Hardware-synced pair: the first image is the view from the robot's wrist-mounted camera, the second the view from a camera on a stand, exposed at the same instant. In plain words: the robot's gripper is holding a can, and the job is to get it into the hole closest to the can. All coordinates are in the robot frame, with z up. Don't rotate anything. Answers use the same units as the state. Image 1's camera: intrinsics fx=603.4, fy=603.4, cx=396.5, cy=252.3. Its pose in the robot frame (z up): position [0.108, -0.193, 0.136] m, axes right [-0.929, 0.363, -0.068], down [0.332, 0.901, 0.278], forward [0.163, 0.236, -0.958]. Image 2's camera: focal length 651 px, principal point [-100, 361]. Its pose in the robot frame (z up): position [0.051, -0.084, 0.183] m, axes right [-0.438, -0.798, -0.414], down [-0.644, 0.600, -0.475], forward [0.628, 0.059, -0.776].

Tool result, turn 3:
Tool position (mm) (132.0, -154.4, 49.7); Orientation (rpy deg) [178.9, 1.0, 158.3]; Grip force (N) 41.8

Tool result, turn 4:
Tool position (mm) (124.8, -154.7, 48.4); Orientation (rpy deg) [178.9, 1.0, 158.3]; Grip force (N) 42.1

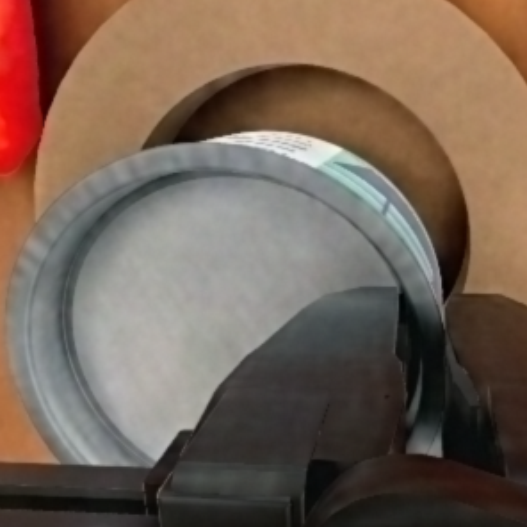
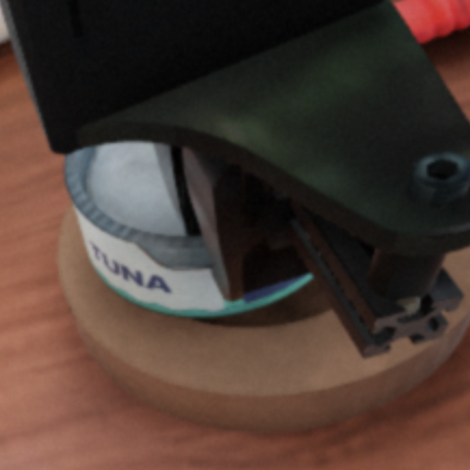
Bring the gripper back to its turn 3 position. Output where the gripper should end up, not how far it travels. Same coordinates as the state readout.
(132.0, -154.4, 49.7)
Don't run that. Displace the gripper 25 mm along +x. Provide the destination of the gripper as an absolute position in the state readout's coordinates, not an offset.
(149.8, -154.7, 48.4)
